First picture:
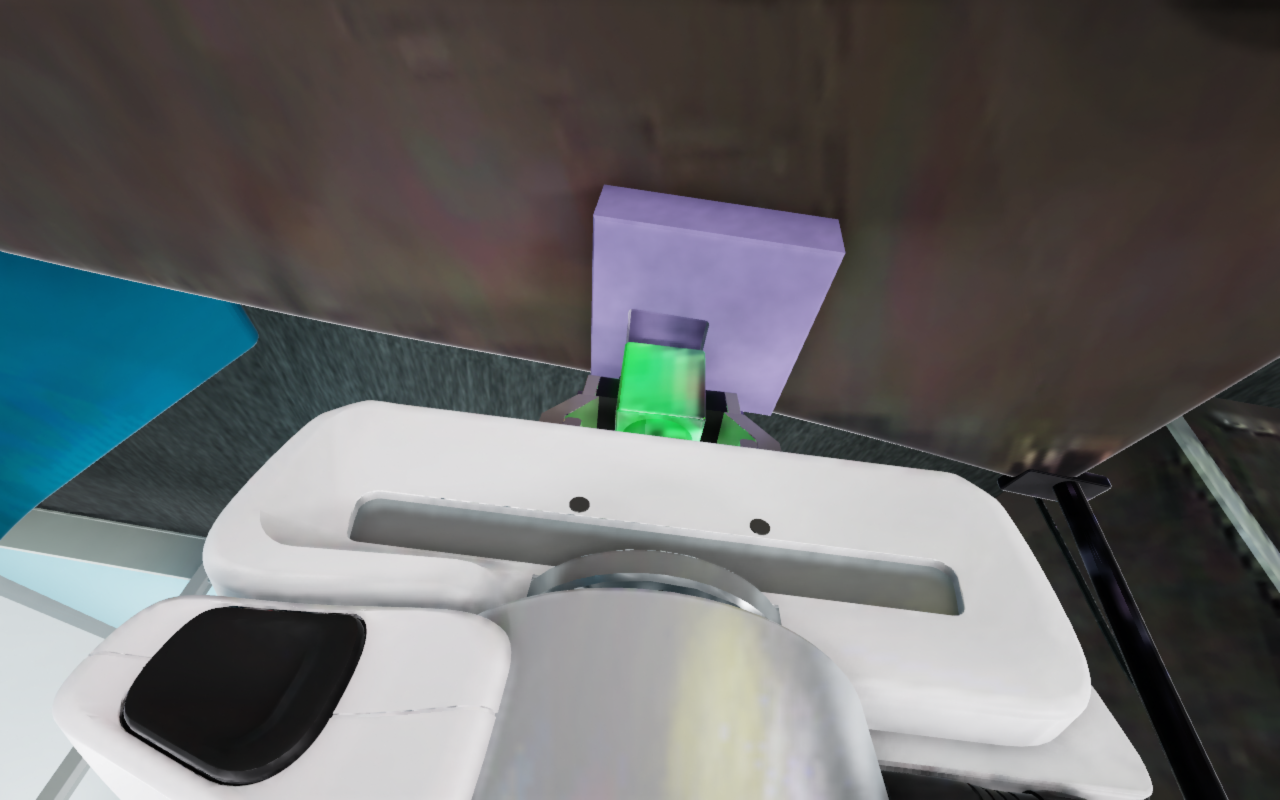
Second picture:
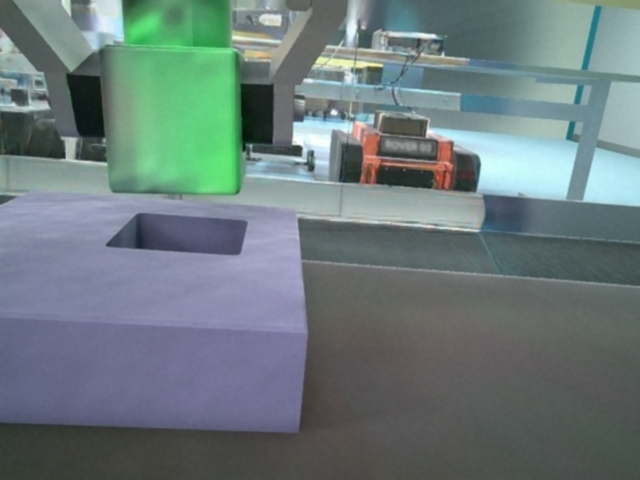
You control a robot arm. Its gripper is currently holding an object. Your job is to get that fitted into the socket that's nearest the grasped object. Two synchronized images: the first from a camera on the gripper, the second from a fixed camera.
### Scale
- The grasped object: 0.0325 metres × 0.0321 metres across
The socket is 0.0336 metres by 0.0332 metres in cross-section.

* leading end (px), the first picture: [661, 371]
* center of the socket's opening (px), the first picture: [664, 344]
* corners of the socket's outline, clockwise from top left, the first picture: [628, 308], [710, 320], [696, 376], [623, 365]
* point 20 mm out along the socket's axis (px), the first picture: [659, 378]
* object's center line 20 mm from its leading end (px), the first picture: [659, 409]
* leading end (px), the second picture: [184, 183]
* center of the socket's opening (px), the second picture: [184, 232]
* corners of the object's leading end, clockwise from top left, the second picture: [107, 194], [139, 172], [246, 174], [240, 196]
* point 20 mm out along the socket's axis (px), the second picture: [185, 159]
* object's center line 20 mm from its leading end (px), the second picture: [181, 108]
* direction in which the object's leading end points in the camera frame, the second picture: [-0.03, 0.96, 0.28]
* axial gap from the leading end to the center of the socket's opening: 12.8 mm
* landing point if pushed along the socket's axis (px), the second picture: [184, 228]
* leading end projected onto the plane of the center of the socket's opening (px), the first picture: [664, 350]

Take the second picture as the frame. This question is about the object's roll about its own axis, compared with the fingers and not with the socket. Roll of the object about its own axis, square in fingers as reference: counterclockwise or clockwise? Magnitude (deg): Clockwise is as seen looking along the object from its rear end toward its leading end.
1° counterclockwise

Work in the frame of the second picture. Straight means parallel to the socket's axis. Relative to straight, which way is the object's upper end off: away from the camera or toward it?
Its upper end is off away from the camera.

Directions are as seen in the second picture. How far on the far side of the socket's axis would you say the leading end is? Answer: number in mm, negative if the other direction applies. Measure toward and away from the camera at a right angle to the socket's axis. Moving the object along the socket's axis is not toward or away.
+3.5

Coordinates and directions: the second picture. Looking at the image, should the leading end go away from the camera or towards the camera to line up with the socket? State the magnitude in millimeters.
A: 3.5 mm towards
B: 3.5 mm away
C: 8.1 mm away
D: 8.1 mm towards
A

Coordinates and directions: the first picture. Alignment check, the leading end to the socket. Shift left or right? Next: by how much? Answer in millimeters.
0.5 mm left
